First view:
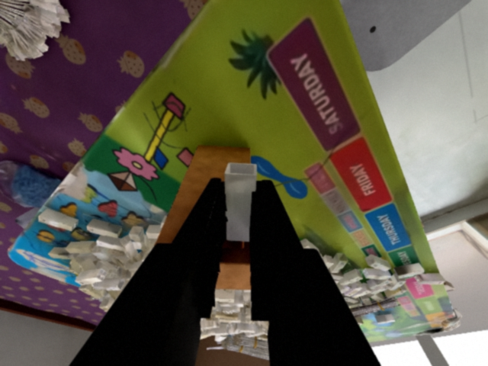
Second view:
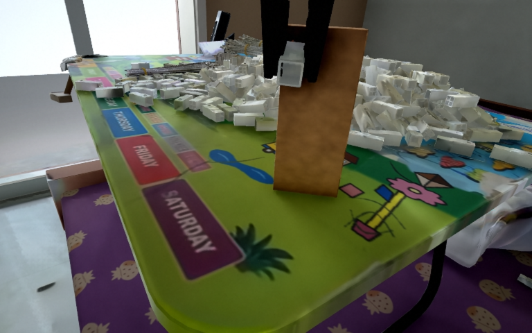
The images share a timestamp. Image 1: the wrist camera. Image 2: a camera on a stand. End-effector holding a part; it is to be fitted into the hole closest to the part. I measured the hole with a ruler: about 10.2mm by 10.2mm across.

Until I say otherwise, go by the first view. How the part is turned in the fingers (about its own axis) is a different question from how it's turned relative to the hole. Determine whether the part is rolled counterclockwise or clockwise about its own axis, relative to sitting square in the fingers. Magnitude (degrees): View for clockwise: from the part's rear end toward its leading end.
clockwise, 2°
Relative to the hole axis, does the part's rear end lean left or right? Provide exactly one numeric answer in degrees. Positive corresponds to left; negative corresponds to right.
1
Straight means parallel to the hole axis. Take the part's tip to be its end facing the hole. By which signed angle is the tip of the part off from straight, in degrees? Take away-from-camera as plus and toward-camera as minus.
-12°
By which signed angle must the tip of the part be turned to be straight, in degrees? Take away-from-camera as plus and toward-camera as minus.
+12°
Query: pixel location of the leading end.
(239, 232)
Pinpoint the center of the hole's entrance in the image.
(230, 236)
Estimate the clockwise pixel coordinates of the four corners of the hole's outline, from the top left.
(219, 225), (244, 226), (243, 248), (215, 247)
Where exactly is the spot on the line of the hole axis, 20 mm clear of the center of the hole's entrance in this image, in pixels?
(231, 198)
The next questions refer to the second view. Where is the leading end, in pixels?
(294, 52)
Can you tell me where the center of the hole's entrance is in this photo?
(301, 52)
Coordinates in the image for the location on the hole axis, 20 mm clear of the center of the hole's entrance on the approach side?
(299, 58)
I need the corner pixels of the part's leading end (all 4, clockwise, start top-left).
(285, 40), (305, 43), (302, 63), (283, 60)
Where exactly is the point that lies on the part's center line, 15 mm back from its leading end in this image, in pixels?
(292, 63)
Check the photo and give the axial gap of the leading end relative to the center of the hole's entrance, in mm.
3.0 mm
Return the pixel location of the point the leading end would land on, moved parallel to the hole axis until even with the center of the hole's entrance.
(294, 51)
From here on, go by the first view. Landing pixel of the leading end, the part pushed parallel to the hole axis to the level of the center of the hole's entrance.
(239, 237)
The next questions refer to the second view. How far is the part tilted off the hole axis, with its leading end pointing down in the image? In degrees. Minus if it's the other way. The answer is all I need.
-12
